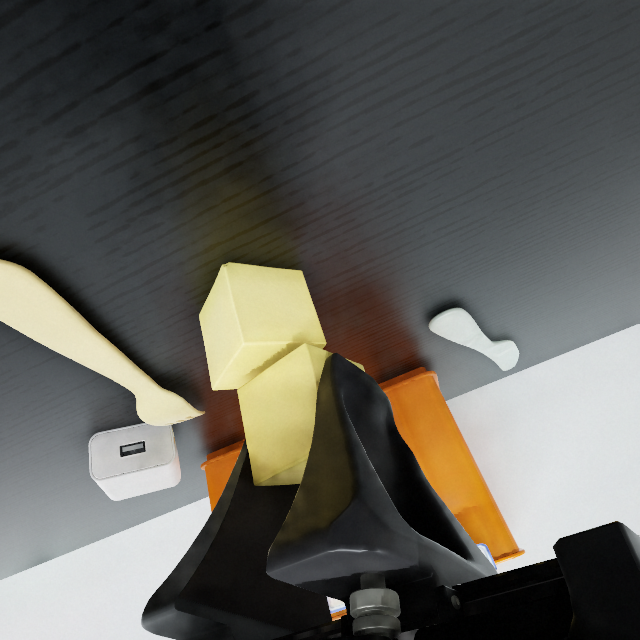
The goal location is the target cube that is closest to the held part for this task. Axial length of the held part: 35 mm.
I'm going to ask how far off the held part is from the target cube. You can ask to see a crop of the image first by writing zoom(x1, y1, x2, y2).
zoom(160, 190, 470, 500)
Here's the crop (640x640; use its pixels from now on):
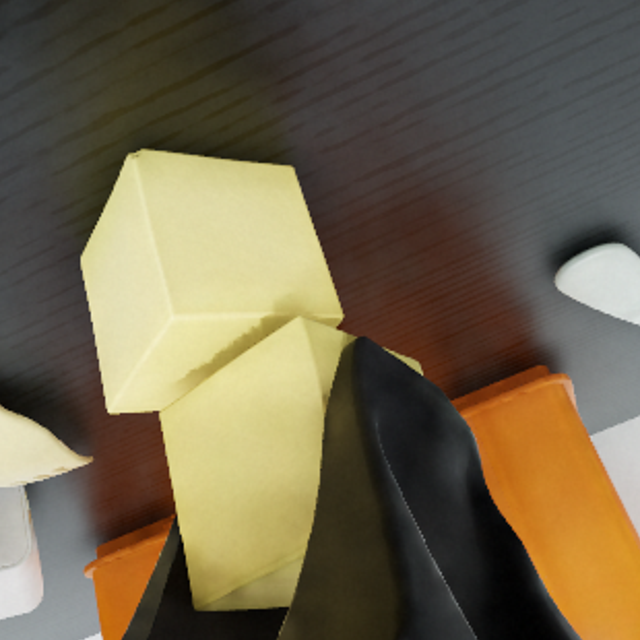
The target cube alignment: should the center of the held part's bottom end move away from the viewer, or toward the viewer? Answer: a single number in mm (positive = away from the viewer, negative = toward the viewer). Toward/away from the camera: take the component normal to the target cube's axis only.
+0.1
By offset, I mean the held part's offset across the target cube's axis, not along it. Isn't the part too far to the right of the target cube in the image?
Yes
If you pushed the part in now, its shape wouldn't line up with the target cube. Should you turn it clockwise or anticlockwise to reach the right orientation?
Turn it anticlockwise.
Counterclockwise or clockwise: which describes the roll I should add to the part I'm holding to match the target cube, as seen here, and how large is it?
Counterclockwise, 20°.
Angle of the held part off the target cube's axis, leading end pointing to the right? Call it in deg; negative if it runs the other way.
+3
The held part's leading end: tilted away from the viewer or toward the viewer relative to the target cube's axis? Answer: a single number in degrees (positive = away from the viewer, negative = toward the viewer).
+4
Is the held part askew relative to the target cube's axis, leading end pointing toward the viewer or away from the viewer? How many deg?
4° away
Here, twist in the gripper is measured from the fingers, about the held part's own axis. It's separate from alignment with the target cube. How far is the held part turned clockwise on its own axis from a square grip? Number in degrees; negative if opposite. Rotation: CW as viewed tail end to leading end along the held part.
+2
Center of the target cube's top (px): (225, 368)
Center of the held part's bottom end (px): (291, 384)
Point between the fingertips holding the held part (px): (317, 429)
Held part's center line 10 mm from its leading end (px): (304, 435)
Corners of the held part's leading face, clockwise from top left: (157, 410), (298, 311), (419, 359), (287, 441)
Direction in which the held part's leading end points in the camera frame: [-0.24, -0.80, 0.56]
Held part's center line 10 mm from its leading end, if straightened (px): (307, 435)
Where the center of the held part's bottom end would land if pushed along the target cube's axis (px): (281, 351)
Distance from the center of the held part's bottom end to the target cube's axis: 10.5 mm
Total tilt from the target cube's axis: 5°
